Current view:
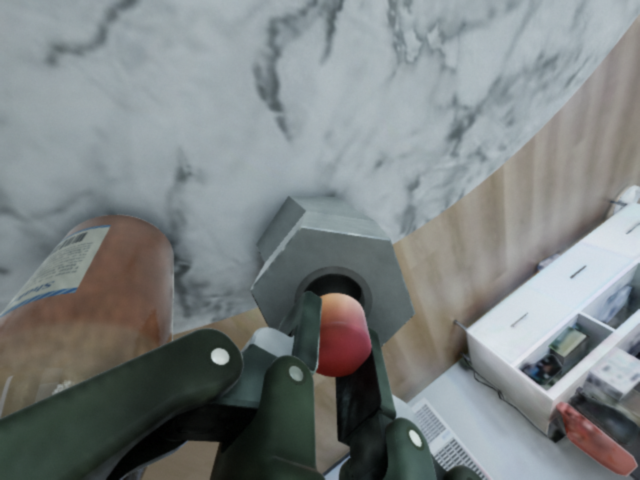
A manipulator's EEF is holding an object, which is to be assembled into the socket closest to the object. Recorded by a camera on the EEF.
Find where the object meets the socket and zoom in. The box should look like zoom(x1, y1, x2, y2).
zoom(250, 250, 380, 380)
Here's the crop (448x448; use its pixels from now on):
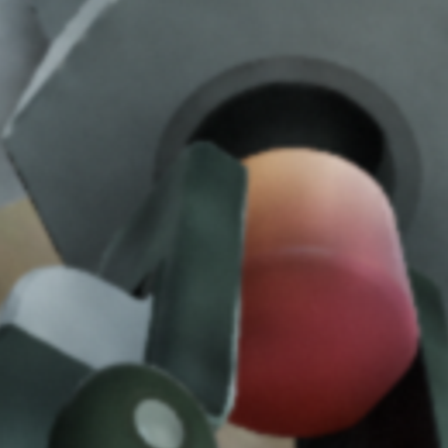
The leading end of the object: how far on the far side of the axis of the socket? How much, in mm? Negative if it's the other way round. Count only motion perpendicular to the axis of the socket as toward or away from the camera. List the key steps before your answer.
Leading end at (290, 236), socket at (287, 181)
Gap along the axis ≈ 12.3 mm
Pushed straight in, it lands at (287, 185)
Its miss has a component of 4.8 px to the far side
Scale that way ≈ 6.75 px/mm
Offset = 4.8 / 6.75 = 0.7 mm
Answer: 0.7
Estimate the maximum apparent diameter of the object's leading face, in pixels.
208 px
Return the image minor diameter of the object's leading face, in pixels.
171 px
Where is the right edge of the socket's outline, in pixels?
(395, 174)
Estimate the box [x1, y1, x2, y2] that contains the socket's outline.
[180, 81, 395, 274]
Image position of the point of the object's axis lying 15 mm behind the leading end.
(296, 324)
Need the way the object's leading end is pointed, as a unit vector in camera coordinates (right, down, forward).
[0.01, -0.35, 0.93]
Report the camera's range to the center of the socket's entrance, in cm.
13.0 cm
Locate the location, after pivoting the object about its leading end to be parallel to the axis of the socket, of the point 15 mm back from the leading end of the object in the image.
(296, 315)
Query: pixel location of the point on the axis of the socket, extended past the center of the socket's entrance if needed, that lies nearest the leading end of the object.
(290, 231)
